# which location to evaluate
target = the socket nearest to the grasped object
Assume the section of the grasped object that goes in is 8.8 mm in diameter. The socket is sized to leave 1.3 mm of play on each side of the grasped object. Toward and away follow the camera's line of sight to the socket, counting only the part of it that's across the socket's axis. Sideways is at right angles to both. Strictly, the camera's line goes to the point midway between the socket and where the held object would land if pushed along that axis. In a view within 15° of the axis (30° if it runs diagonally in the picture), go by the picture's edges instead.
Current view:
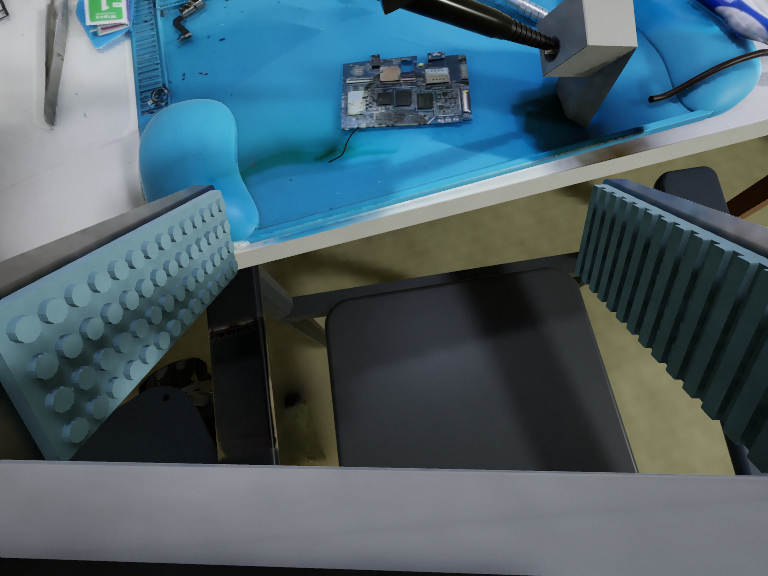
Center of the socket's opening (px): (552, 49)
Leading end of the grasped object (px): (550, 44)
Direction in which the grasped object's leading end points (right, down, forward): [0.87, -0.06, 0.50]
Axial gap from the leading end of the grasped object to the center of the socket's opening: 0.003 m
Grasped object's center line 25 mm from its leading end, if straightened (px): (513, 43)
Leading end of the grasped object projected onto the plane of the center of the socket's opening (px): (554, 45)
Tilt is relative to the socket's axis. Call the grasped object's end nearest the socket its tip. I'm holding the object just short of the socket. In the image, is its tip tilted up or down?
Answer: Down
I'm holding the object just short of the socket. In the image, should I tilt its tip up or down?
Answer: Up
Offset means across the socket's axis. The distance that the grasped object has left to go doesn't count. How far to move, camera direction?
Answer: 1 mm away from the camera.
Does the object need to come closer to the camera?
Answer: No.
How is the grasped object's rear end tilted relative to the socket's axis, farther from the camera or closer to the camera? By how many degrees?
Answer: 7 deg closer
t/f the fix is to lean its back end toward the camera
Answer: false
